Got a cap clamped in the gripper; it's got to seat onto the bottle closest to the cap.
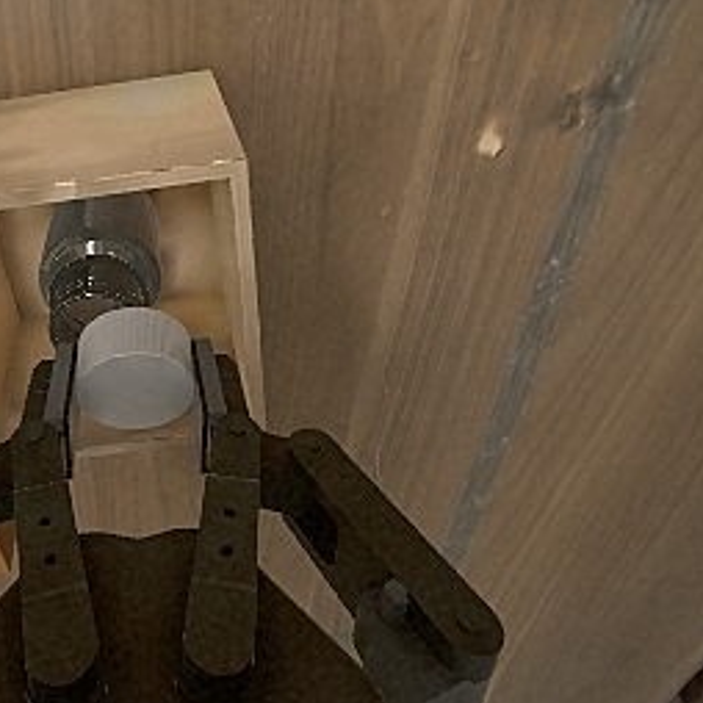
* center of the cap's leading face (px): (134, 347)
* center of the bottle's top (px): (96, 332)
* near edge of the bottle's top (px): (97, 292)
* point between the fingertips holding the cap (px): (135, 375)
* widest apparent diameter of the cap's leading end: 113 px
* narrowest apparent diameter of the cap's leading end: 76 px
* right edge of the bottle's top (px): (146, 333)
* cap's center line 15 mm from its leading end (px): (135, 384)
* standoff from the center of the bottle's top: 7.3 mm
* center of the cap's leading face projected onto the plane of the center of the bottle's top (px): (134, 332)
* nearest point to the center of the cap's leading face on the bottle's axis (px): (95, 347)
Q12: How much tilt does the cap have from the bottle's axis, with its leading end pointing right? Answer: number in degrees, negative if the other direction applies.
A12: -1
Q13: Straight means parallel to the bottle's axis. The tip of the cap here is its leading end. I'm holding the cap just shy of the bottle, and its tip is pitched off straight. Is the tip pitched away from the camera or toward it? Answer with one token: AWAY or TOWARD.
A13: TOWARD
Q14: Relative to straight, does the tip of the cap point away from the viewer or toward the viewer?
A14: toward
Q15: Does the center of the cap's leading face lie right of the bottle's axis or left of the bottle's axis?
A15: right
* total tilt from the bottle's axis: 8°
